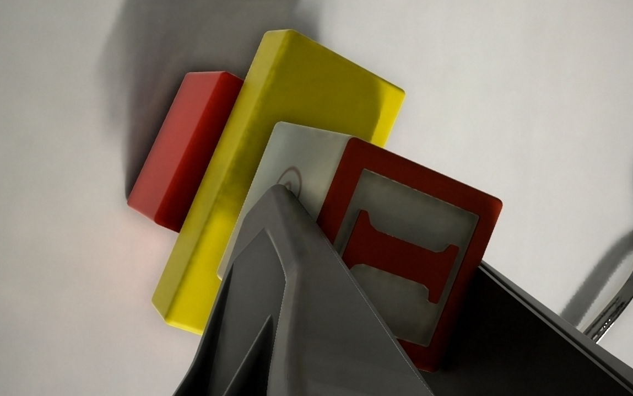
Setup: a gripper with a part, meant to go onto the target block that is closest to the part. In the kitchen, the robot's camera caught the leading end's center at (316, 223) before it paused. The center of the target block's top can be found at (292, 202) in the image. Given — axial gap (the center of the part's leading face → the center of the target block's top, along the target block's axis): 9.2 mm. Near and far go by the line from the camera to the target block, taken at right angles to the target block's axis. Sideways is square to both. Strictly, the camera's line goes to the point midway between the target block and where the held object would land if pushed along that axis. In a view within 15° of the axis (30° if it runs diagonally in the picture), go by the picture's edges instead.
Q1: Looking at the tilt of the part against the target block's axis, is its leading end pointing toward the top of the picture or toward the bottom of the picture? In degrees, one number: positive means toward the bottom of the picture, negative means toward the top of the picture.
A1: -1
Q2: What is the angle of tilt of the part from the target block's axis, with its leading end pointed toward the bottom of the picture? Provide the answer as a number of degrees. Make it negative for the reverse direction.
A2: -1
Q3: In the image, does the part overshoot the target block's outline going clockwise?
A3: No.
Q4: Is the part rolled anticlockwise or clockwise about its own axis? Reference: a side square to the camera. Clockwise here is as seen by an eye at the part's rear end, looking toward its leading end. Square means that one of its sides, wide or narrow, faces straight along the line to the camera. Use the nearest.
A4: Anticlockwise
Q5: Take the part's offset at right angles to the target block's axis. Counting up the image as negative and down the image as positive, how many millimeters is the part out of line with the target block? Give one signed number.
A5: +1.7 mm
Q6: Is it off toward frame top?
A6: No
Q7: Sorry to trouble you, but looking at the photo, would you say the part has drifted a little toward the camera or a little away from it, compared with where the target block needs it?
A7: away
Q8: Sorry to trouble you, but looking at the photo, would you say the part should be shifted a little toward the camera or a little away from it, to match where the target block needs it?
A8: toward
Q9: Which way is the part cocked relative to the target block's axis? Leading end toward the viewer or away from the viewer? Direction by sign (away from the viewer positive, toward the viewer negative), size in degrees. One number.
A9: -1
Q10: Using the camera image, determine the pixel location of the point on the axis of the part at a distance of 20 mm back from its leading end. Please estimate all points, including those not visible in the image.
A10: (364, 248)
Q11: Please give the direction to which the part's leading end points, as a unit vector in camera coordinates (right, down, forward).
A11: [-0.42, -0.15, 0.90]
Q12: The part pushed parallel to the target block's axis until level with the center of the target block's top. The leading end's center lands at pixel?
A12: (297, 214)
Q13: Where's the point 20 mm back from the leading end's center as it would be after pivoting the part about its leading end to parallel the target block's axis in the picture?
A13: (364, 245)
